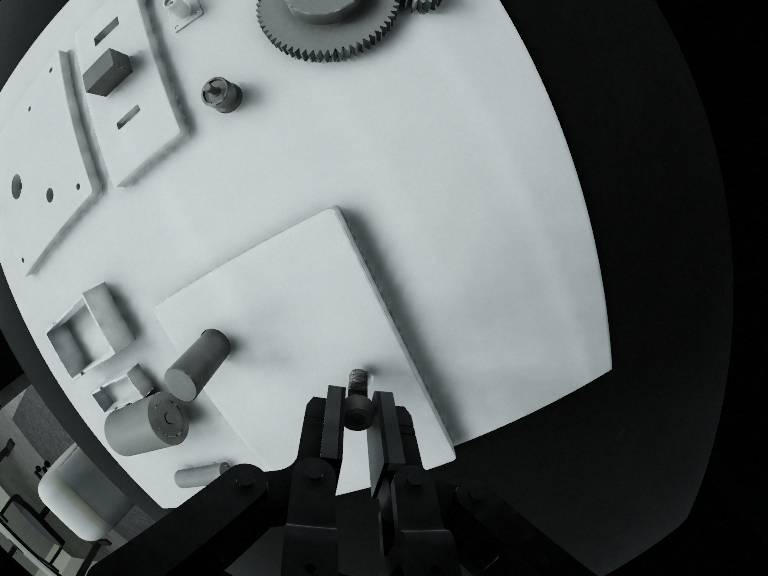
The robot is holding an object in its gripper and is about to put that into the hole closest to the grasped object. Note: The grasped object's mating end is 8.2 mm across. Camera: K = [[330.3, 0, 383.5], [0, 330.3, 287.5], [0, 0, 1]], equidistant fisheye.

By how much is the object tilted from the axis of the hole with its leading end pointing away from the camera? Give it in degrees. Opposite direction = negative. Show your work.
If it were straight, the object would be seen about 33° from end-on
It's seen about 38° from end-on
Its rear end leans 38 - 33 = 5° away from the camera, so its leading end points towards the camera
=> -5
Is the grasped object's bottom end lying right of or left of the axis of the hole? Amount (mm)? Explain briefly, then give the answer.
Leading end at (358, 375), hole at (363, 378)
Gap along the axis ≈ 4.6 mm
Pushed straight in, it lands at (358, 369)
Its miss has a component of 5.1 px left
Scale that way ≈ 2.18 px/mm
Offset = 5.1 / 2.18 = 2.3 mm
=> Left, 2.3 mm
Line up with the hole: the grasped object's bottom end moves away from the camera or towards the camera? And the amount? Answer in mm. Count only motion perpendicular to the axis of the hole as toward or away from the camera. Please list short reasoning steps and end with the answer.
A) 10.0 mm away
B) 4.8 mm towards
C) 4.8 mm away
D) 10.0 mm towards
Leading end at (358, 375), hole at (363, 378)
Gap along the axis ≈ 4.6 mm
Pushed straight in, it lands at (358, 369)
Its miss has a component of 8.6 px towards the camera
Scale that way ≈ 1.81 px/mm
Offset = 8.6 / 1.81 = 4.8 mm
=> C
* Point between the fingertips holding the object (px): (356, 417)
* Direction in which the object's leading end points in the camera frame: [-0.05, -0.38, 0.92]
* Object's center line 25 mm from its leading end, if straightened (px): (355, 410)
